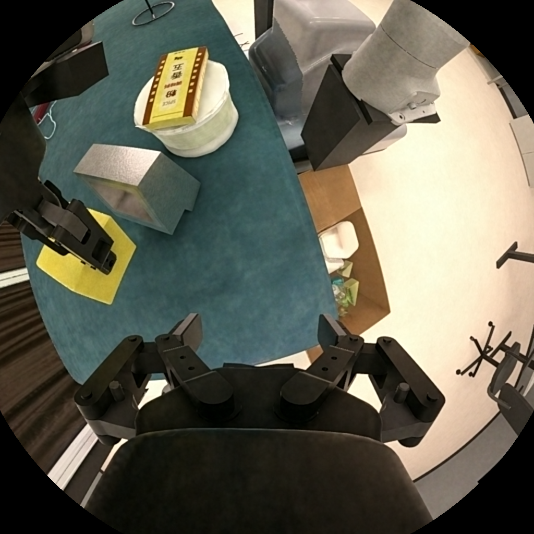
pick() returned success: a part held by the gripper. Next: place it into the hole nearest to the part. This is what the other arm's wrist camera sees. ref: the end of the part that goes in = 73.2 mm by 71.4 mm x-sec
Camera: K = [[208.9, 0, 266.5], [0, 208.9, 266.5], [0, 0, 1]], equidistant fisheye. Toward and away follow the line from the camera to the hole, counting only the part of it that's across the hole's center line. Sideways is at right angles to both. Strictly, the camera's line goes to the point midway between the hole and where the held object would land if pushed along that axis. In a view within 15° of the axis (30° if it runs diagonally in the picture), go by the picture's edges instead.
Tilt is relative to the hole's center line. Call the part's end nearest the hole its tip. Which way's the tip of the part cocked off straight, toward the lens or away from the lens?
Away

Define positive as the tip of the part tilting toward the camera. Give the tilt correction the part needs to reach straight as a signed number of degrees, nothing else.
4

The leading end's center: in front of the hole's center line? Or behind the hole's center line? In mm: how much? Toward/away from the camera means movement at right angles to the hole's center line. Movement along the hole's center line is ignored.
Can't tell exactly from this view: somewhere between 23.0 mm in front and 4.0 mm in front. I'd look again from closer, or from another side.

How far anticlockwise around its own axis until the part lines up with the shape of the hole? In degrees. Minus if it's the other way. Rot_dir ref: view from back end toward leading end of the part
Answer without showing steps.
1

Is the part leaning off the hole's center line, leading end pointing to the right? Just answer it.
yes

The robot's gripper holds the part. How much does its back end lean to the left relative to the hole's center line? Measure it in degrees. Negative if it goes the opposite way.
4

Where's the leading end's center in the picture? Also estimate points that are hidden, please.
(103, 224)

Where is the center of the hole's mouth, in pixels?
(122, 202)

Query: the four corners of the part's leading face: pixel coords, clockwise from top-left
(68, 200), (110, 215), (138, 247), (98, 230)

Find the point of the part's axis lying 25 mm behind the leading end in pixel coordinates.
(92, 244)

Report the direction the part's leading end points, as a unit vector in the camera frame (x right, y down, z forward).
[0.29, -0.89, 0.35]

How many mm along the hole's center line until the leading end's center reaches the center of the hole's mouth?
32.9 mm

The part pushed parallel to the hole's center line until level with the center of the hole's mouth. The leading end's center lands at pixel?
(117, 198)
